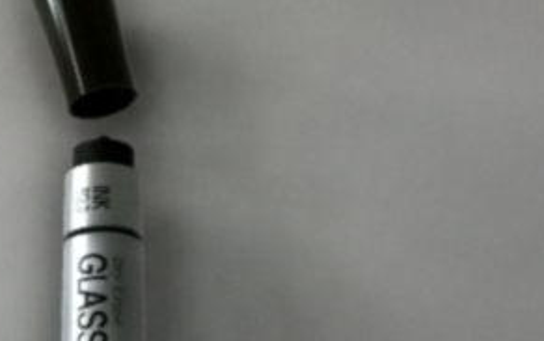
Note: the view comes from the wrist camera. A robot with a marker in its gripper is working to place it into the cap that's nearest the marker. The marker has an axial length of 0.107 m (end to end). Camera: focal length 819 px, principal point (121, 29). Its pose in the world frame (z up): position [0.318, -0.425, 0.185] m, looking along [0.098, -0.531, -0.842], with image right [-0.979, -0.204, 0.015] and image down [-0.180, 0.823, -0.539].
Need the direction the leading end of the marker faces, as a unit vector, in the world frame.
[0.22, -0.98, 0.00]

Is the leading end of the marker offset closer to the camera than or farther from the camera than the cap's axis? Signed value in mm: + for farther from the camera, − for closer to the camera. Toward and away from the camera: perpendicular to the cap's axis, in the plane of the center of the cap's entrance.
-2.9

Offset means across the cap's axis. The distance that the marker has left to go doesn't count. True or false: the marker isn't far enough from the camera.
True

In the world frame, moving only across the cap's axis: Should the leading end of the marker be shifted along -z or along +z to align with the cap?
-z

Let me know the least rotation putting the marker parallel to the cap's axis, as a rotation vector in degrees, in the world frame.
[-2, -1, 14]

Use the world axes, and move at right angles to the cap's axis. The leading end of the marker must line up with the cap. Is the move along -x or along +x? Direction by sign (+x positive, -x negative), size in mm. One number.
-2.0

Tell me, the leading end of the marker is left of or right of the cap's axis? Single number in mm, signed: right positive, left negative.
-1.9

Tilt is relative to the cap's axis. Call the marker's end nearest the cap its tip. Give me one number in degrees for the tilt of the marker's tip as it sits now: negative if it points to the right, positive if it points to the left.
-13°
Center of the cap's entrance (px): (103, 102)
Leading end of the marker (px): (103, 136)
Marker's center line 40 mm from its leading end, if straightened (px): (152, 320)
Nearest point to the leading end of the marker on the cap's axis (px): (112, 138)
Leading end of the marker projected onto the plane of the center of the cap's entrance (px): (93, 99)
